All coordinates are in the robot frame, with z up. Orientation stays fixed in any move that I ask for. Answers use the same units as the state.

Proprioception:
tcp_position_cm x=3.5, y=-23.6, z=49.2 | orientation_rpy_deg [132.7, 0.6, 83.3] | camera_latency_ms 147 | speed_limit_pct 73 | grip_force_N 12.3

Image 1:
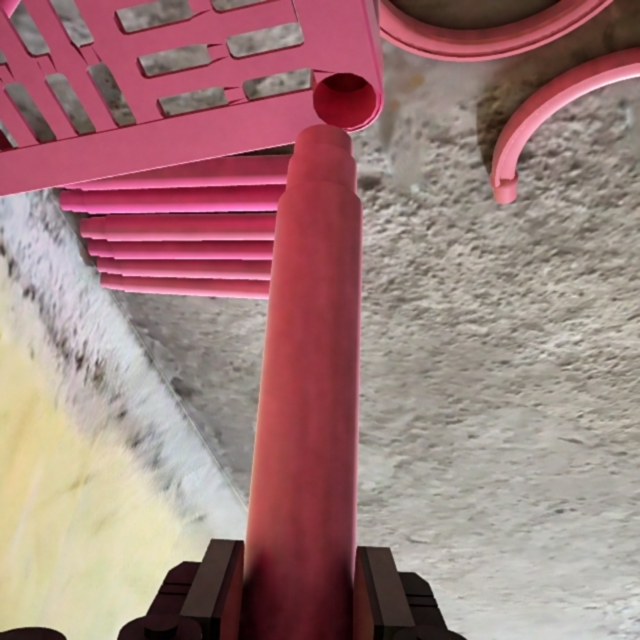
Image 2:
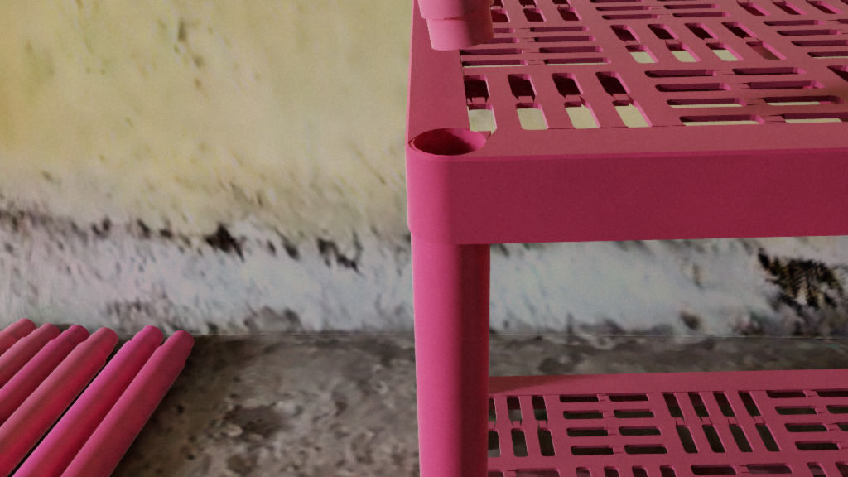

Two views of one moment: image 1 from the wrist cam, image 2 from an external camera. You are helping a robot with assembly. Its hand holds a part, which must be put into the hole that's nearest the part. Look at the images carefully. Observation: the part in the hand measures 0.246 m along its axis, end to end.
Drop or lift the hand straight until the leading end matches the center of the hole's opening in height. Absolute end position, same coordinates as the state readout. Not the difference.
x=3.5, y=-23.6, z=46.4

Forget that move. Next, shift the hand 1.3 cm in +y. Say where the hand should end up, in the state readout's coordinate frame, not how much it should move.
x=3.5, y=-22.3, z=49.2
